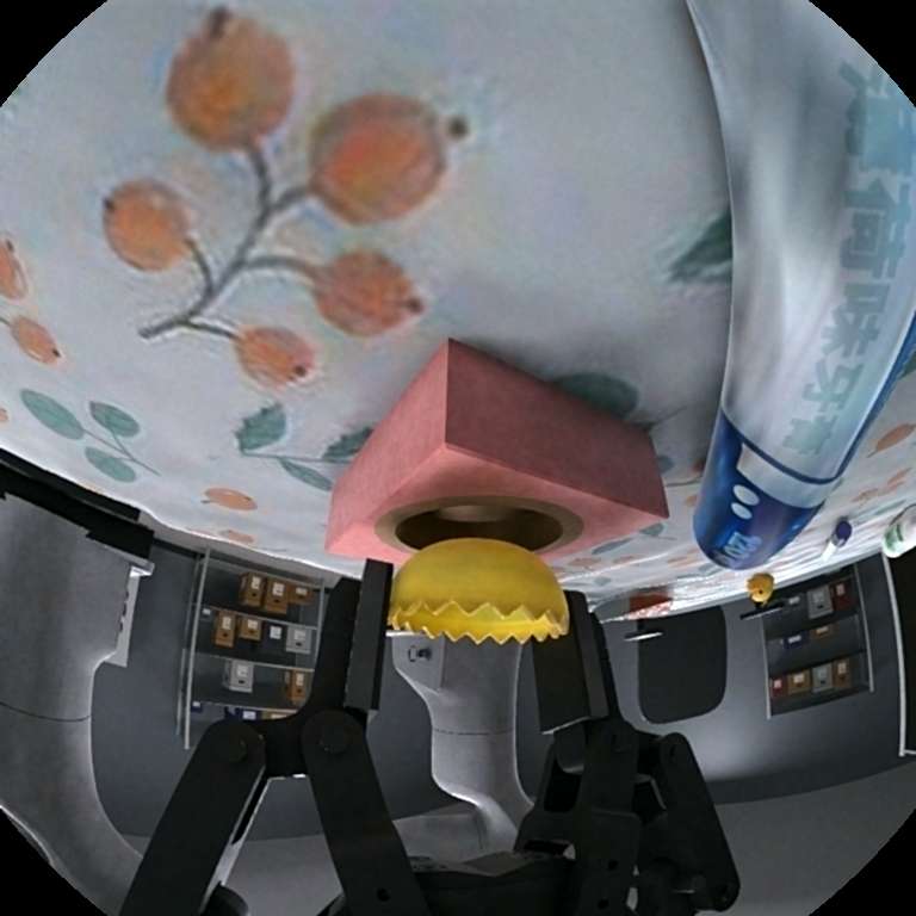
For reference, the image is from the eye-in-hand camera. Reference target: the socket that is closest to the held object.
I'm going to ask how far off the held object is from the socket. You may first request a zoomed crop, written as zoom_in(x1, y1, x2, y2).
zoom_in(340, 420, 680, 760)
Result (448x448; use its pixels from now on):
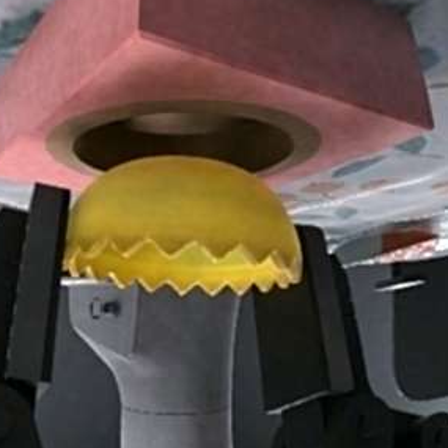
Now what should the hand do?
Tilt the held object's back end 4° right and 4° away from the camera, pivoting on its leading end. Then slide it straight in.
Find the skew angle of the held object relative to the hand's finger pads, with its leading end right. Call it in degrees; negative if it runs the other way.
0
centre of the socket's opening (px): (183, 154)
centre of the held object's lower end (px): (184, 176)
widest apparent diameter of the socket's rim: 221 px
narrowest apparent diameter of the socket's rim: 70 px
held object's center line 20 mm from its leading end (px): (177, 272)
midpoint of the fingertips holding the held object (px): (172, 248)
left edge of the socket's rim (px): (74, 154)
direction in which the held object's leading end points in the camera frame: [0.08, -0.83, 0.55]
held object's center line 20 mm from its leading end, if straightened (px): (184, 273)
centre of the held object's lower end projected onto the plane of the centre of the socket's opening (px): (183, 154)
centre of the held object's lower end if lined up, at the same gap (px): (183, 176)
